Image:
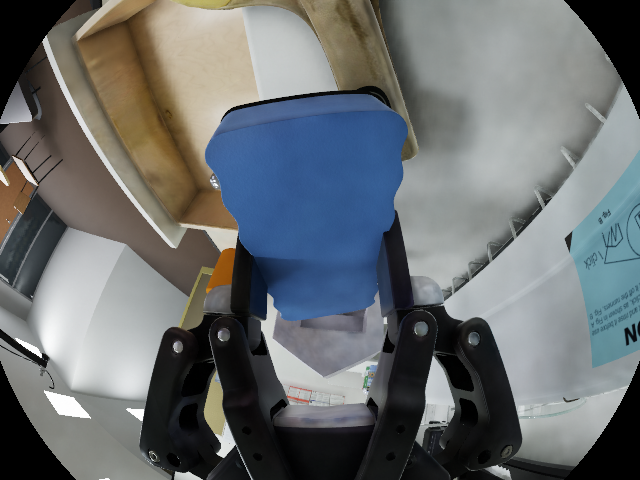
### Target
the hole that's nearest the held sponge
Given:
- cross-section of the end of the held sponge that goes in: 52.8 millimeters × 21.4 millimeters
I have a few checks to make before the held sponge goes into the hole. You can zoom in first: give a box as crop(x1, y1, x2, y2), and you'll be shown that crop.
crop(190, 80, 520, 410)
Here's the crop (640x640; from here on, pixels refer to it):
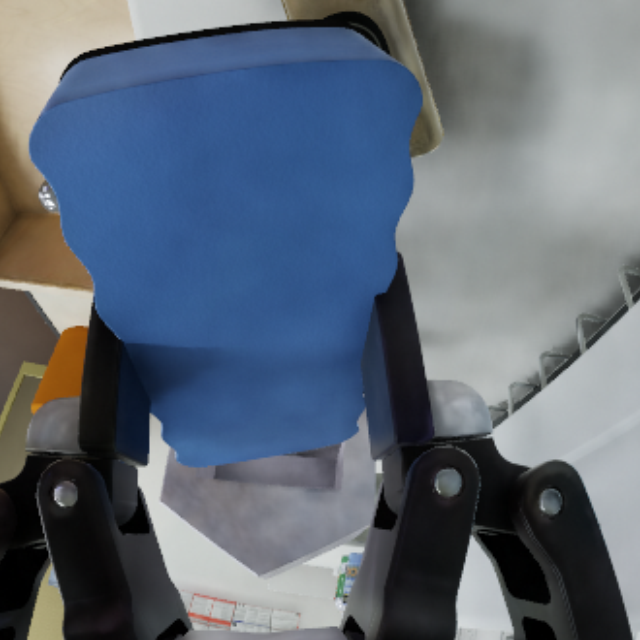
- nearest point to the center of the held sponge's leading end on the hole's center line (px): (265, 425)

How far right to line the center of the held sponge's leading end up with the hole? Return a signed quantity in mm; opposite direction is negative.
0.2

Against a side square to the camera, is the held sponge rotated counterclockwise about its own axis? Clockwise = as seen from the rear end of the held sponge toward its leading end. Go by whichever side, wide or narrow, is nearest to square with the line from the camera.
yes
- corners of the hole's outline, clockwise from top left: (204, 422), (344, 432), (342, 489), (194, 477)

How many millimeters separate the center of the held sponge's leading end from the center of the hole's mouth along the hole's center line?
Can't tell exactly at this size: about 29 to 47 mm. A closer look would help.

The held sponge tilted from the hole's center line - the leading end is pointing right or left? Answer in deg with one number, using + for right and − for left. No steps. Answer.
-1

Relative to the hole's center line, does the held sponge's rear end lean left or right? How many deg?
right, 1°
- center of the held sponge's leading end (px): (265, 425)
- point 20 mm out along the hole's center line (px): (268, 438)
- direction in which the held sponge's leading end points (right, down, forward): [0.08, 0.66, 0.75]
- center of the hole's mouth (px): (270, 456)

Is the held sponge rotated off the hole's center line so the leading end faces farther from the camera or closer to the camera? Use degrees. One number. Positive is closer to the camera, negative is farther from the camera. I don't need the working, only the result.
7

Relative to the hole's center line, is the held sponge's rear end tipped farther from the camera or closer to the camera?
farther

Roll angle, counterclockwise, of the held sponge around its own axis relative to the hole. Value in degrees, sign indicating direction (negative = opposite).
16

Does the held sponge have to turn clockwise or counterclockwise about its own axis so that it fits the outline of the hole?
clockwise
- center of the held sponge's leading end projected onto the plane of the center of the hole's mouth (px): (270, 456)
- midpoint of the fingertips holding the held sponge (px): (249, 271)
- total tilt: 7°
